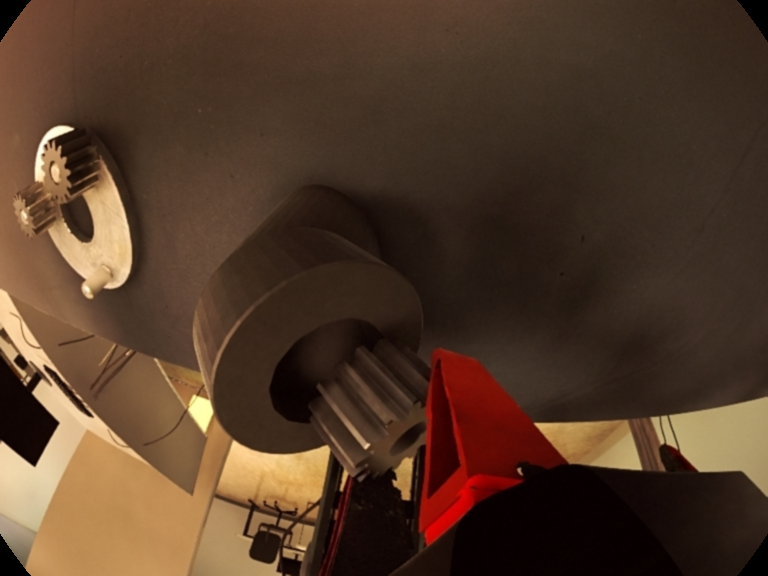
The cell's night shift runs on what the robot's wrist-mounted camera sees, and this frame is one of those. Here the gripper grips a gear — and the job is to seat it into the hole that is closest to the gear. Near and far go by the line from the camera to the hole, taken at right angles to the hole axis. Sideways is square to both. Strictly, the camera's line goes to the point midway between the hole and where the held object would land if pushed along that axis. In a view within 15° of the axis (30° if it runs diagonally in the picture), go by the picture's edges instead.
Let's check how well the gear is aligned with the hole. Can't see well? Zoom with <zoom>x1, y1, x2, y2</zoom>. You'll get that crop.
<zoom>210, 210, 470, 470</zoom>
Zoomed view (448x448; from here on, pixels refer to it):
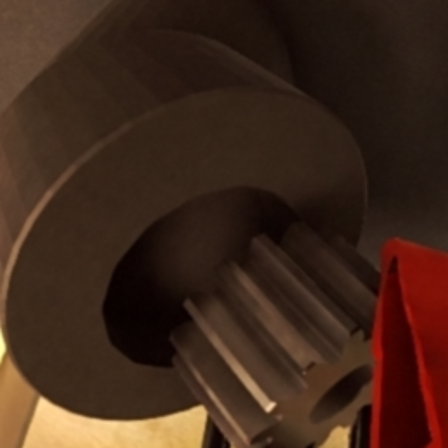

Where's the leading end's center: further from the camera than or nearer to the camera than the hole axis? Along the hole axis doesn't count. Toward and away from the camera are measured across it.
further

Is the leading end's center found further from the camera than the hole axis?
yes

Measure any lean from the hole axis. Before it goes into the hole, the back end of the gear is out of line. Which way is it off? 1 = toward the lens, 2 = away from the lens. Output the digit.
2

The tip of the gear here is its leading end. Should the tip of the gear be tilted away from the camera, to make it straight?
Yes
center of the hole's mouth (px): (210, 286)
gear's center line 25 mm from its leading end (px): (342, 393)
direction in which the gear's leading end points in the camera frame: [-0.61, -0.48, 0.63]
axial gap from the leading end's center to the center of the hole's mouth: 3 mm
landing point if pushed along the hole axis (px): (253, 296)
